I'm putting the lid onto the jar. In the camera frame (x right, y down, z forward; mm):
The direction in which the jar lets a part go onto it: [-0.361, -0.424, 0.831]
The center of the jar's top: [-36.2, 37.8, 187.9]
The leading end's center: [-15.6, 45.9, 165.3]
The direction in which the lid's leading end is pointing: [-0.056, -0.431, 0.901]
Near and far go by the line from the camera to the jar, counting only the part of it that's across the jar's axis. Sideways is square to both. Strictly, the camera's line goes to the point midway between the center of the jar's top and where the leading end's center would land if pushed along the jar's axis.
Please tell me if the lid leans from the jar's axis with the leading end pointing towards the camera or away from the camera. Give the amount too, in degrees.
away, 5°

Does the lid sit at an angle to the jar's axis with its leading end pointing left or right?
right

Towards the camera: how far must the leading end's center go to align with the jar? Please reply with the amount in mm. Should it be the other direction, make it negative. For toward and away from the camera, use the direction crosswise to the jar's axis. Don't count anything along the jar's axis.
-0.7

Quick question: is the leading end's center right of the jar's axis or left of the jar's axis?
right
